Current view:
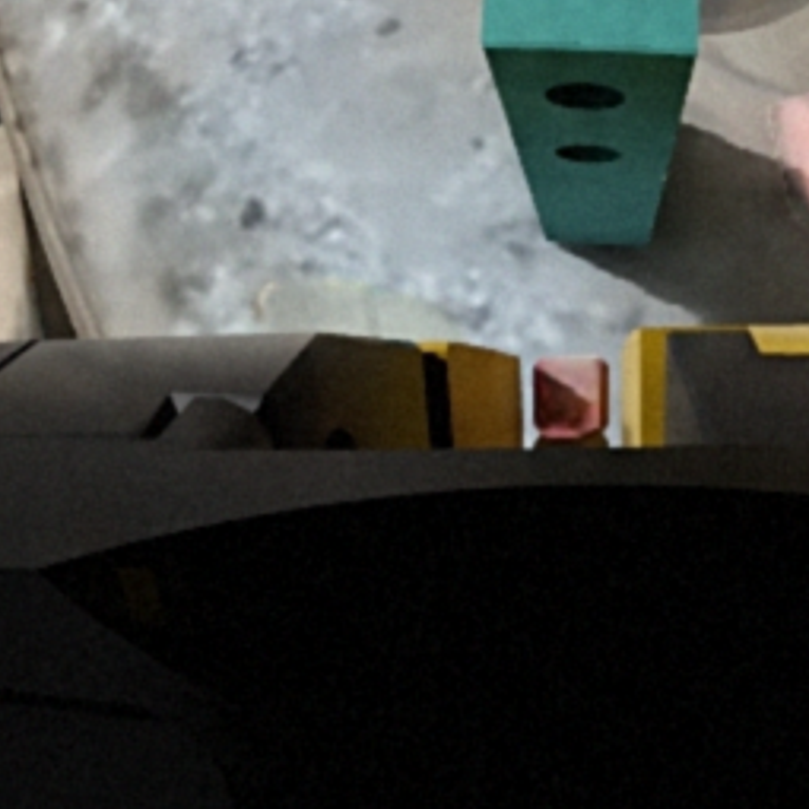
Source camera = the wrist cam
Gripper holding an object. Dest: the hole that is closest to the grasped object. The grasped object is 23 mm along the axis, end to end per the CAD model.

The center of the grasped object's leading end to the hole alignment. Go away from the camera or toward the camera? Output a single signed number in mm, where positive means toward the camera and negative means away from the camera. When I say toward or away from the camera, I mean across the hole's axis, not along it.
2.0
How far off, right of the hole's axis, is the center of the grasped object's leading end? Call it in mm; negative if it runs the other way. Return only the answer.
-0.1
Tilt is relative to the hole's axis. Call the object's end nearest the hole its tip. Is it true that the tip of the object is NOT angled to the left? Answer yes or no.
no
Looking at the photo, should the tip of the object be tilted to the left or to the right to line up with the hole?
To the right.
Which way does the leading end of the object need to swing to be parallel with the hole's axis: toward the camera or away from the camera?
Away
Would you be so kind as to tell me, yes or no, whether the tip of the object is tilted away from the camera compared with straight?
No
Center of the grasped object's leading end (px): (570, 357)
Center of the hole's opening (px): (584, 96)
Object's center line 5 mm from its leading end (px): (571, 404)
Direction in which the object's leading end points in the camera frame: [-0.02, -1.00, -0.08]
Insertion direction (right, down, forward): [0.06, -1.00, 0.03]
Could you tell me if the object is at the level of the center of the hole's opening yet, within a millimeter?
No
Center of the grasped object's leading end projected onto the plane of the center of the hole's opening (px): (583, 102)
